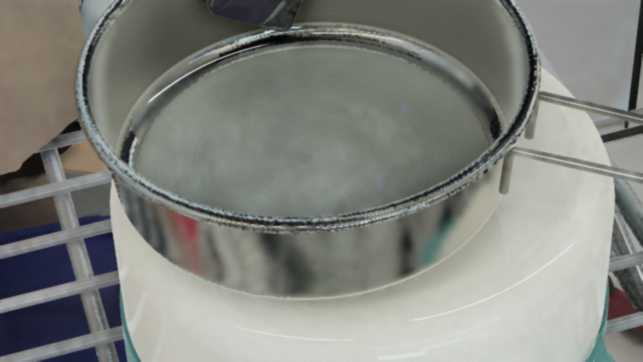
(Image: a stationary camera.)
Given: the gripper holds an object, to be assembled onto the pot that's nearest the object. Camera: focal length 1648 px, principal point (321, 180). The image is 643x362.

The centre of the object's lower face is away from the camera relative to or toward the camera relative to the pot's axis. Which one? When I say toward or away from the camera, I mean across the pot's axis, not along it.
Toward
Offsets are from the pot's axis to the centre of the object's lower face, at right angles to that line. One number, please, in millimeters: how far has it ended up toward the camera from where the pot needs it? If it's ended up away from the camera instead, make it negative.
+14.1 mm
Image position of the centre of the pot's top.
(355, 154)
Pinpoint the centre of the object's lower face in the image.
(312, 161)
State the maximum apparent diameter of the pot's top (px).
450
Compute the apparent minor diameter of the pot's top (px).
310
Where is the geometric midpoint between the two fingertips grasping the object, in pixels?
(241, 7)
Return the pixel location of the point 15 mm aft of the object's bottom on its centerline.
(309, 110)
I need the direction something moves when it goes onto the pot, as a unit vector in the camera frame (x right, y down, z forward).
[0.04, 0.72, 0.69]
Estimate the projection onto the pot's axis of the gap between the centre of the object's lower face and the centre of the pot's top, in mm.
11.6
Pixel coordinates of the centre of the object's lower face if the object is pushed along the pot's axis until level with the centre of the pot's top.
(315, 198)
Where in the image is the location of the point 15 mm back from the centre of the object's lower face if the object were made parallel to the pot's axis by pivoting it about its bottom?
(309, 110)
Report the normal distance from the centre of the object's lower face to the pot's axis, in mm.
17.2
